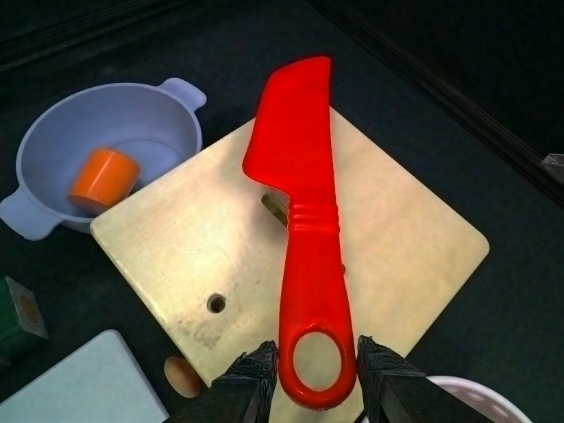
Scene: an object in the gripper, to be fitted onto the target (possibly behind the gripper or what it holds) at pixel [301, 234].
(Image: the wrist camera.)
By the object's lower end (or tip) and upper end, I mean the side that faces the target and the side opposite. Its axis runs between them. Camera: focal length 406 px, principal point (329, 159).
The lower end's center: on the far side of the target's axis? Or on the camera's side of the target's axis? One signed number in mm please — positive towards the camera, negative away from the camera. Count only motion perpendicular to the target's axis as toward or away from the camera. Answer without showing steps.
-18.9

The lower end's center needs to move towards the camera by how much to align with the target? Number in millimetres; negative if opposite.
18.9

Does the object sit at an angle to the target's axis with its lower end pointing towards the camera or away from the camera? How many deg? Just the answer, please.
11 deg towards
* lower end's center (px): (314, 172)
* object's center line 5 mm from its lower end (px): (315, 164)
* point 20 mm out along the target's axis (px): (305, 217)
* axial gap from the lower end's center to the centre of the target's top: 31.5 mm
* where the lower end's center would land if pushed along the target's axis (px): (307, 202)
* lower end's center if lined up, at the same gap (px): (307, 206)
